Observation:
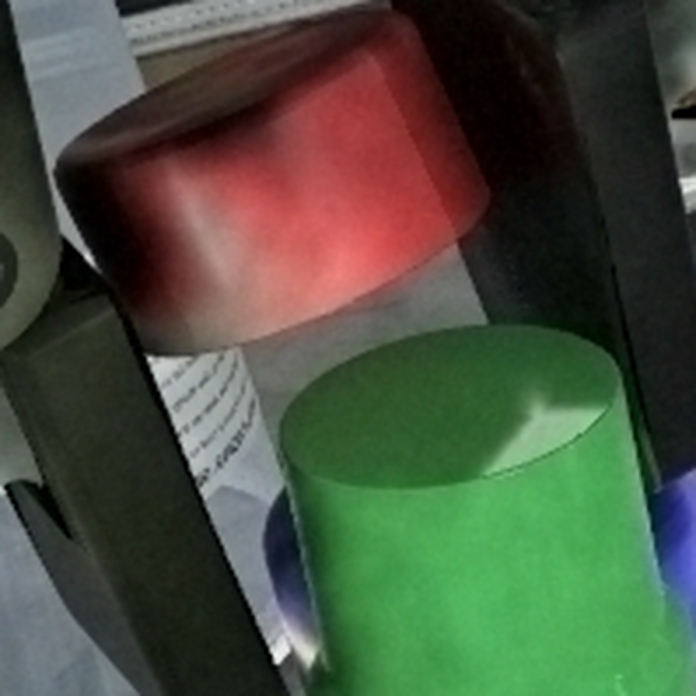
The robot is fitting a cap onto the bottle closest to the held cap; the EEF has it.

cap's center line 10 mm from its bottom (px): [249, 125]
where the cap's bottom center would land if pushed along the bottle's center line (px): [330, 339]
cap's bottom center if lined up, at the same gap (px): [433, 327]
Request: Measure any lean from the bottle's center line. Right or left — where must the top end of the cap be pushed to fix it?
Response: It must be pushed to the right.
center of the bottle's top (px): [448, 400]
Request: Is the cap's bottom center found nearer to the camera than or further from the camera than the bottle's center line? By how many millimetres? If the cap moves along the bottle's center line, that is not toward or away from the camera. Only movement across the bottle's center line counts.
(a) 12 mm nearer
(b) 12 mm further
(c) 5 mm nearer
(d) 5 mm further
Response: b
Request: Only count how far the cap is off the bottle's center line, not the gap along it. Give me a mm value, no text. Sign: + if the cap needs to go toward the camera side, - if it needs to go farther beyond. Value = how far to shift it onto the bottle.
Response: 12
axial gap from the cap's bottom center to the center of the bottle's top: 5 mm
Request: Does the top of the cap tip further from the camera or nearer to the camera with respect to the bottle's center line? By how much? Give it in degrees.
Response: 10 degrees further
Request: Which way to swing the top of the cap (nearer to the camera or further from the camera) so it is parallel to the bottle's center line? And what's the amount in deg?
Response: 10 degrees nearer
